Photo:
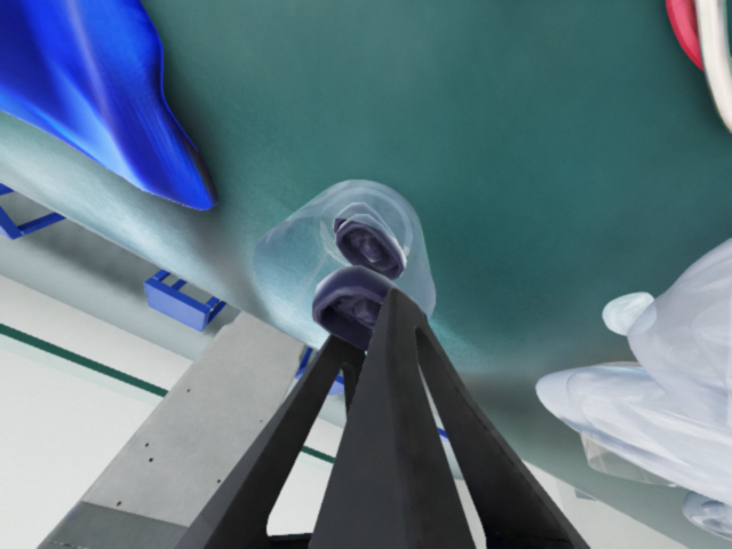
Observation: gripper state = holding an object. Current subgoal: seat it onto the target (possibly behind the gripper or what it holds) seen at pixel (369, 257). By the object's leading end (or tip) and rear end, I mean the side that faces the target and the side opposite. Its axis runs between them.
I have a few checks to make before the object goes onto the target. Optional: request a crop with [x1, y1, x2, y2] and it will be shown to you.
[190, 90, 480, 380]
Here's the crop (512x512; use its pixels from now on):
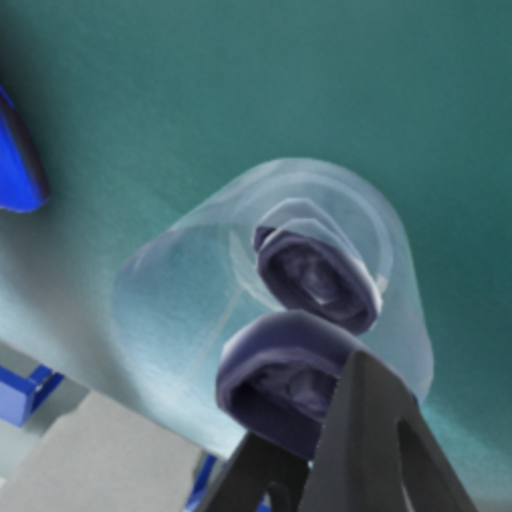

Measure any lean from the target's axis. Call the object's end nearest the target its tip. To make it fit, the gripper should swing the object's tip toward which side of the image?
Right

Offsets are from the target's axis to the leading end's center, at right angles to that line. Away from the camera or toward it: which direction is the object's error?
Toward the camera.

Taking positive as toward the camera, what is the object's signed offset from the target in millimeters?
+16 mm

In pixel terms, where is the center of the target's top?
(316, 295)

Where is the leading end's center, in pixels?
(323, 377)

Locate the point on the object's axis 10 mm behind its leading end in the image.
(322, 411)

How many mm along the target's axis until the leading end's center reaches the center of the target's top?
47 mm

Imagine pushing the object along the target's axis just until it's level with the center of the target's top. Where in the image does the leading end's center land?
(353, 267)
